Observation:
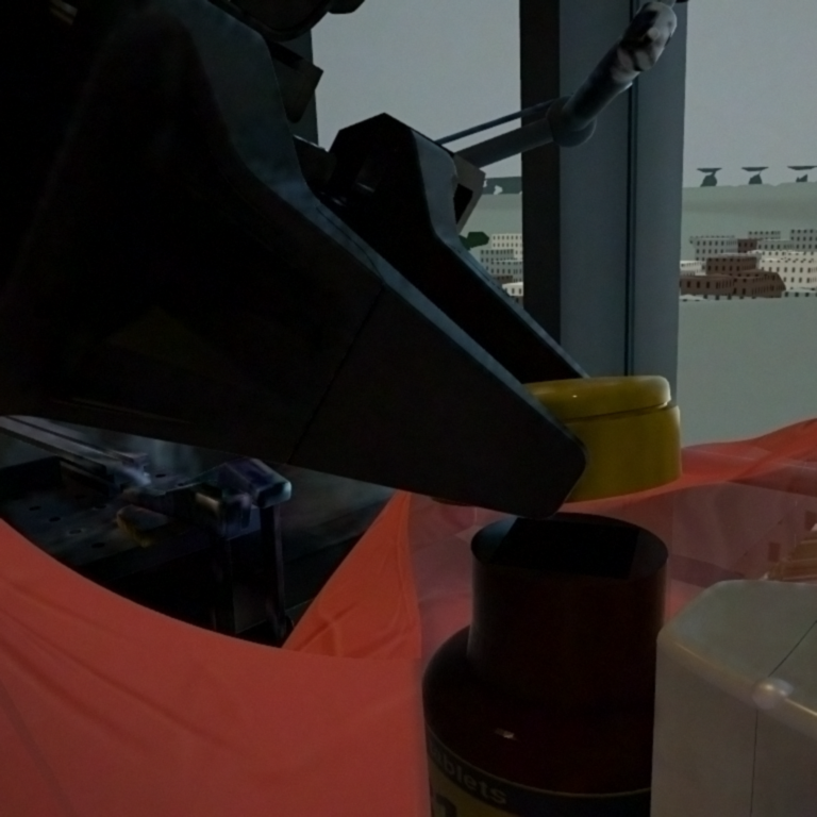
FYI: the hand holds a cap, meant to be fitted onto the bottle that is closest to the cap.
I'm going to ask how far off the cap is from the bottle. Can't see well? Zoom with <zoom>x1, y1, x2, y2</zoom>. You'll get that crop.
<zoom>310, 200, 760, 650</zoom>
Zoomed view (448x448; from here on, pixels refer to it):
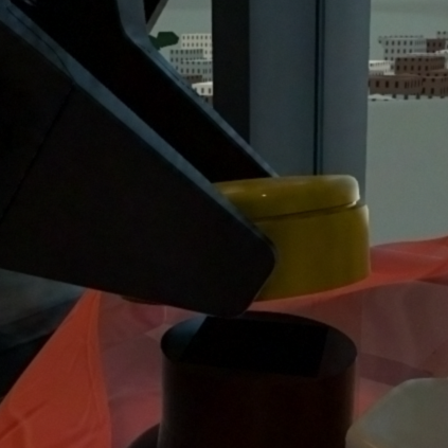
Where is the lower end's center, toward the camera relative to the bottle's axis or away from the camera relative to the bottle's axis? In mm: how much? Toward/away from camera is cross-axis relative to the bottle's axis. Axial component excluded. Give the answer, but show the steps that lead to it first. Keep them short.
Lower end at (241, 280), bottle at (256, 343)
Gap along the axis ≈ 10.5 mm
Pushed straight on, it lands at (240, 342)
Its miss has a component of 0.2 px away from the camera
Scale that way ≈ 2.32 px/mm
Offset = 0.2 / 2.32 = 0.1 mm
=> Away, 0.1 mm
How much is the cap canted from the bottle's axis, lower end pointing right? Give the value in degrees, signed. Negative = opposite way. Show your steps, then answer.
Lower end at (241, 280)
10 mm back along its center line: (234, 218)
If it were straight, that would be at (241, 219)
The difference has a component of 7.4 px left
At about 6.4 px/mm, that's 7.4 / 6.4 = 1.2 mm
Its top leans asin(1.2 / 10) = 7° that way, so its lower end points right
=> 7
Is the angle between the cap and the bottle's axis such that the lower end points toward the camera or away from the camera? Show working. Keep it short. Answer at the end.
Lower end at (241, 280)
10 mm back along its center line: (234, 218)
If it were straight, that would be at (241, 219)
The difference has a component of 2.1 px away from the camera
At about 1.43 px/mm, that's 2.1 / 1.43 = 1.5 mm
Its top leans asin(1.5 / 10) = 9° that way, so its lower end points toward the camera
=> Toward
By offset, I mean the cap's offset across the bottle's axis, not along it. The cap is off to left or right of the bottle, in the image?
Left
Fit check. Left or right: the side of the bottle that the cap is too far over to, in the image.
Left
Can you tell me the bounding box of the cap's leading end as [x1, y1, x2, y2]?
[119, 260, 371, 306]
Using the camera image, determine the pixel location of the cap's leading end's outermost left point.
(120, 291)
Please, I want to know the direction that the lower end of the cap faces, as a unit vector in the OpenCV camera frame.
[0.12, 0.99, 0.04]
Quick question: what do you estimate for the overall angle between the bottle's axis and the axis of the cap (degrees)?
11°
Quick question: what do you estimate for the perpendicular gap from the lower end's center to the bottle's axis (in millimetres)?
2.5 mm
